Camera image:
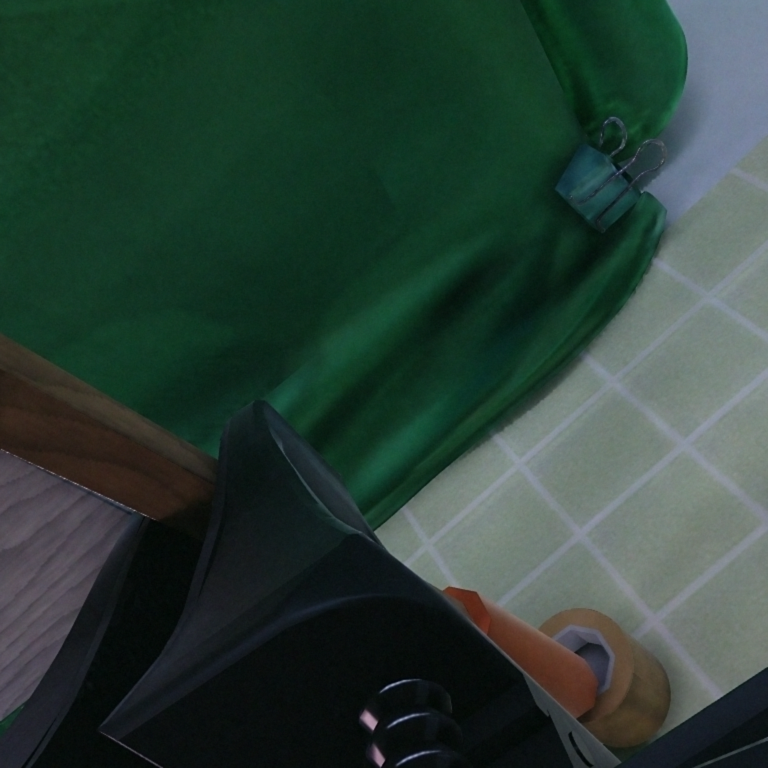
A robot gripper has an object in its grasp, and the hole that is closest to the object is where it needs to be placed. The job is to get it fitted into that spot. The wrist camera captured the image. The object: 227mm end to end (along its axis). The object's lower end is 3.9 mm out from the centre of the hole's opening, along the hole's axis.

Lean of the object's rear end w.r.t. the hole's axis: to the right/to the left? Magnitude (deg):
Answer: 3 degrees right
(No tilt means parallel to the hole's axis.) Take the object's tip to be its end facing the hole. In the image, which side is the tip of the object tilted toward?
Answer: Left
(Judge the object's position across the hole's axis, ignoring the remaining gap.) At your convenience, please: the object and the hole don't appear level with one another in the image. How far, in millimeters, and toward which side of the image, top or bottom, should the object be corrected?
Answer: Toward the top, 7 mm
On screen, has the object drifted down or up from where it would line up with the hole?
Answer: Down
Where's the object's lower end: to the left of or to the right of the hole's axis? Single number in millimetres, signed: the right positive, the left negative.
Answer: -2
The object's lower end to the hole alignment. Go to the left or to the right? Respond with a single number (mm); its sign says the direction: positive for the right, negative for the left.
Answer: +2
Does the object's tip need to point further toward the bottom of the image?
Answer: Yes
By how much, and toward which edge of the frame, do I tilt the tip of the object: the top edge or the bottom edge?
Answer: 4° toward the bottom edge
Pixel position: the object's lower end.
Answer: (567, 686)
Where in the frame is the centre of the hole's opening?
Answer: (576, 663)
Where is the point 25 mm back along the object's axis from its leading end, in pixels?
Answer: (536, 670)
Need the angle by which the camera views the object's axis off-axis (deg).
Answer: 20
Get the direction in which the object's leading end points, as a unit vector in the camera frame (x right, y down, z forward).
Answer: [0.49, 0.44, 0.75]
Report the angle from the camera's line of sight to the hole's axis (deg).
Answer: 25
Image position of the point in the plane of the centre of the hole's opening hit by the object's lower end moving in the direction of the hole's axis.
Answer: (573, 689)
